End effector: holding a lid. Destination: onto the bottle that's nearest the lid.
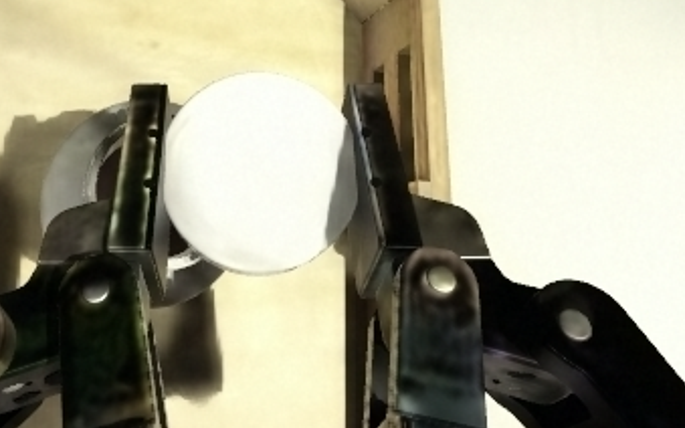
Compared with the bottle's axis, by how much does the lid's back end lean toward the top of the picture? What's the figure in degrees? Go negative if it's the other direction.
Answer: 2
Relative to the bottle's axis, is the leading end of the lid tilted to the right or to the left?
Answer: right
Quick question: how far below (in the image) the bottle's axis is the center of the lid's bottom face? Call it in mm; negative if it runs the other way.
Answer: -1.0
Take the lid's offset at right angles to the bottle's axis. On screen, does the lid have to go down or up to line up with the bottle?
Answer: Down
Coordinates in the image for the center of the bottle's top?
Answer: [167, 187]
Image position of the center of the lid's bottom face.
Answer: [257, 177]
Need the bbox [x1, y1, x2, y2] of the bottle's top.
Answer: [88, 112, 241, 268]
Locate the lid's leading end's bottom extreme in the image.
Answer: [258, 276]
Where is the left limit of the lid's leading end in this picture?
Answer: [162, 178]
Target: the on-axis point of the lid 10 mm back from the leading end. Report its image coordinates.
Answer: [259, 167]
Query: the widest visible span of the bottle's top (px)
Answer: 156
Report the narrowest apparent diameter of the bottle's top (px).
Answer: 152
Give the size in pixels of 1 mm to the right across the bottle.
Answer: 4.4
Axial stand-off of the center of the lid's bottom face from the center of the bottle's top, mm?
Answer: Unclear from nearly end-on: roughly 6 to 20 mm. A side view would help.
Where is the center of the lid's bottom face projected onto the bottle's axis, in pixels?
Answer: [179, 178]
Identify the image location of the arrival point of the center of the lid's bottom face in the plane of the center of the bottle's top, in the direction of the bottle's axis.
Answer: [238, 185]
